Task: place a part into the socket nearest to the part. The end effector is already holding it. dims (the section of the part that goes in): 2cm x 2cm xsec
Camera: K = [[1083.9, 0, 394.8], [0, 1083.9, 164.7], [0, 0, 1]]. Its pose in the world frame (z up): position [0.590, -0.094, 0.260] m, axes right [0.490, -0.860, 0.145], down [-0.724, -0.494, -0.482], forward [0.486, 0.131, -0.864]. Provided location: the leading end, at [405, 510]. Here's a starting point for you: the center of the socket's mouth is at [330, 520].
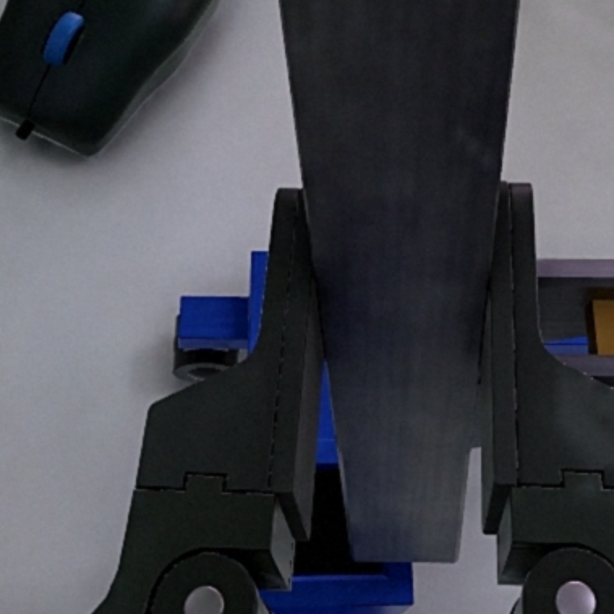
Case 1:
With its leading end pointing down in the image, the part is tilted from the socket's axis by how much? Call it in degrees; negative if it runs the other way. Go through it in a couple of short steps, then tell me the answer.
Leading end at [405, 510]
50 mm back along its center line: [404, 392]
If it were straight, that would be at [456, 442]
The difference has a component of 49.8 px up in the image
At about 6.45 px/mm, that's 49.8 / 6.45 = 7.7 mm
Its upper end leans asin(7.7 / 50) = 9° that way, so its leading end points down in the image
Final answer: 9
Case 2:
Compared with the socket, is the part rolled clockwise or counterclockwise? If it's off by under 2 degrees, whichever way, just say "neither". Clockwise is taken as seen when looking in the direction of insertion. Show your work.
Across its leading end, its midline runs from [353, 509] to [457, 511]
Matched to the socket, that would run from [353, 513] to [457, 507]
So it's rolled about 4° clockwise
Final answer: clockwise
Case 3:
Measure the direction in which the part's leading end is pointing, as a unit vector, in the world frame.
[-0.06, -0.21, -0.98]
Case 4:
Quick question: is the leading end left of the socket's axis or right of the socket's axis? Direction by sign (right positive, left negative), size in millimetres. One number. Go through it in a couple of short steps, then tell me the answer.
Leading end at [405, 510], socket at [330, 520]
Gap along the axis ≈ 9.9 mm
Pushed straight in, it lands at [397, 520]
Its miss has a component of 67.5 px right
Scale that way ≈ 5.01 px/mm
Offset = 67.5 / 5.01 = 13.5 mm
Final answer: 13.5
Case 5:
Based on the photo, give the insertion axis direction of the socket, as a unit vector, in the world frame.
[0.00, 0.00, -1.00]
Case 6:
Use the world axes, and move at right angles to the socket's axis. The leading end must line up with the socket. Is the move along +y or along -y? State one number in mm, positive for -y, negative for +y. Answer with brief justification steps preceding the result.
Move right ≈ -13.5 mm, along [0.50, -0.87, 0.00]
Move down in the image ≈ 0.2 mm, along [-0.87, -0.50, 0.00]
y: -13.5 × -0.87 + 0.2 × -0.5 = 11.6 mm
Final answer: -11.6
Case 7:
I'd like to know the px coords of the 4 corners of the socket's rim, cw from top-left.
[276, 465], [382, 465], [385, 576], [275, 578]
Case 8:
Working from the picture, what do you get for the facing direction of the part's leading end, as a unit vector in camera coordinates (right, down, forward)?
[0.01, 0.62, 0.79]
